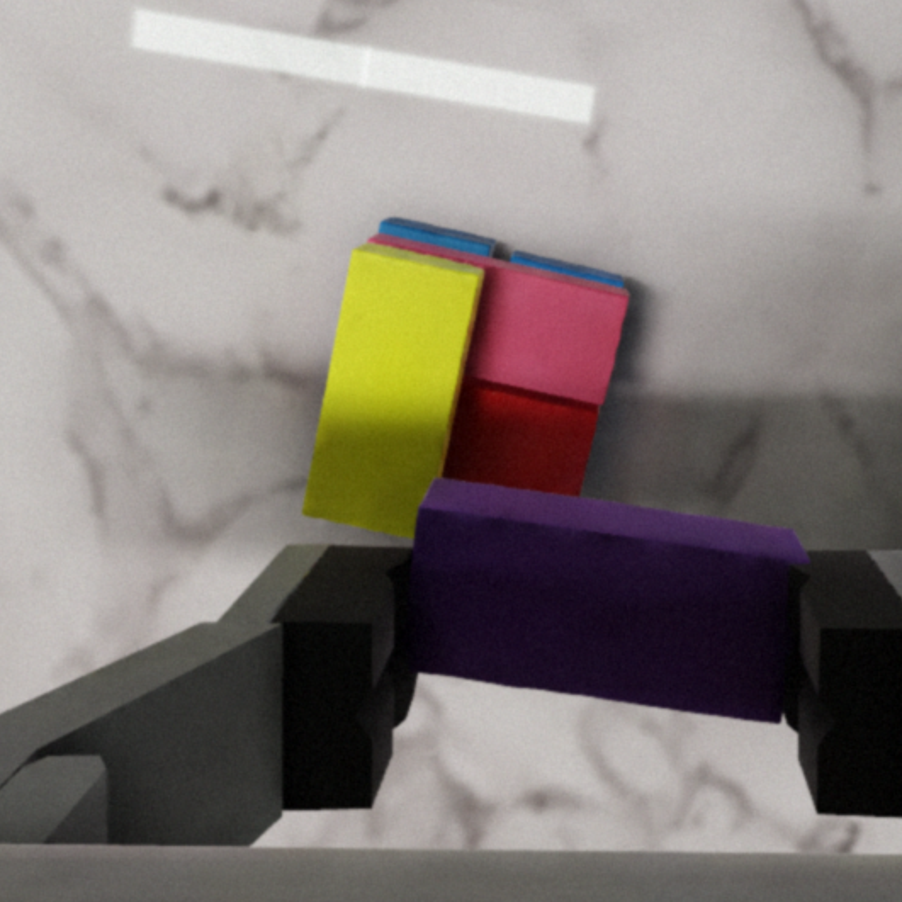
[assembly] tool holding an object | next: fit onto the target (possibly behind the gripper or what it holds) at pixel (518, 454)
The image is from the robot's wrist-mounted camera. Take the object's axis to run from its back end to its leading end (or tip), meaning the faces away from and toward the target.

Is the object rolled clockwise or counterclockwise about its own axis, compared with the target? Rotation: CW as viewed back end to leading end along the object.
Counterclockwise
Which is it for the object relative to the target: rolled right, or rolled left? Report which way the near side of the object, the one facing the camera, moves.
Left
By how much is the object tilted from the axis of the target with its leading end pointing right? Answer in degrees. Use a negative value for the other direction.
+1
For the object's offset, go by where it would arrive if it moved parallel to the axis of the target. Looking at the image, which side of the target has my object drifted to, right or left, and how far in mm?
Right, 13.5 mm
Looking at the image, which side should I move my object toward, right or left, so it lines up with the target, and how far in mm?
Left, 13.5 mm
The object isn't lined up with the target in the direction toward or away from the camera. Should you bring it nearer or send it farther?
Farther
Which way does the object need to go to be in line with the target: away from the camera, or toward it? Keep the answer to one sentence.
It needs to go away from the camera.
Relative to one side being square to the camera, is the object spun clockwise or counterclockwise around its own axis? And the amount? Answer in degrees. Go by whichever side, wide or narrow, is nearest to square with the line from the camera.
8° clockwise
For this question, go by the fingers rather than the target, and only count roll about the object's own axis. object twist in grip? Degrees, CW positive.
+8°
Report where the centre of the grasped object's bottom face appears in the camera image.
(602, 578)
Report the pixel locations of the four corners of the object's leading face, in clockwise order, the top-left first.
(432, 475), (796, 527), (767, 678), (412, 628)
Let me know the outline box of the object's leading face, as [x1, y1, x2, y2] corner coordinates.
[412, 475, 796, 678]
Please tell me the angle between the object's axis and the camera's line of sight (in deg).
34
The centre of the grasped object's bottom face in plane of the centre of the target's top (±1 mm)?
No
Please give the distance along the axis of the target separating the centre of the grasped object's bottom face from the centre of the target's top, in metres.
0.0325
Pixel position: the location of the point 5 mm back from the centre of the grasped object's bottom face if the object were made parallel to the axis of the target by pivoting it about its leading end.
(602, 606)
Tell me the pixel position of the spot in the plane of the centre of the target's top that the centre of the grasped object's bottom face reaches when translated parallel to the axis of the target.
(601, 453)
